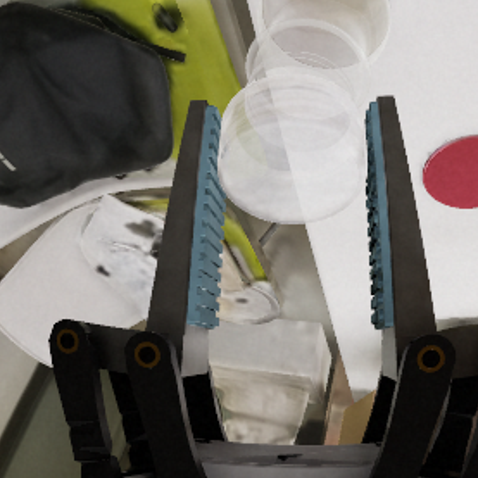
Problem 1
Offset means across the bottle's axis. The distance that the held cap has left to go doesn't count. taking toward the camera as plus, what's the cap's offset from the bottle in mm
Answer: -5.0 mm
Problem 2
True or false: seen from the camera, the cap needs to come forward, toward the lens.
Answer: True
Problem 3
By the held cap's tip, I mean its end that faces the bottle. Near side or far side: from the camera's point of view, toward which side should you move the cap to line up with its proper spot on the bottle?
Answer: Near side
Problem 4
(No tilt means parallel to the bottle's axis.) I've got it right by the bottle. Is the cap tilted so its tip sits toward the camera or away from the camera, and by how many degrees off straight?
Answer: Tip away from the camera, 4°
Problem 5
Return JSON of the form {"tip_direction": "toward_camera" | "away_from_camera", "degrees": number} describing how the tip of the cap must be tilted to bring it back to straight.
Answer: {"tip_direction": "toward_camera", "degrees": 4}
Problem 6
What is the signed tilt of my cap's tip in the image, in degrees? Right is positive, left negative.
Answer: -10°
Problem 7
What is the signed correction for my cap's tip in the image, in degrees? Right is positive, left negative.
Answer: 10°
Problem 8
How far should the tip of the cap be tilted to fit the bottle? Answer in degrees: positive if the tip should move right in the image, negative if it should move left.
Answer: +10°
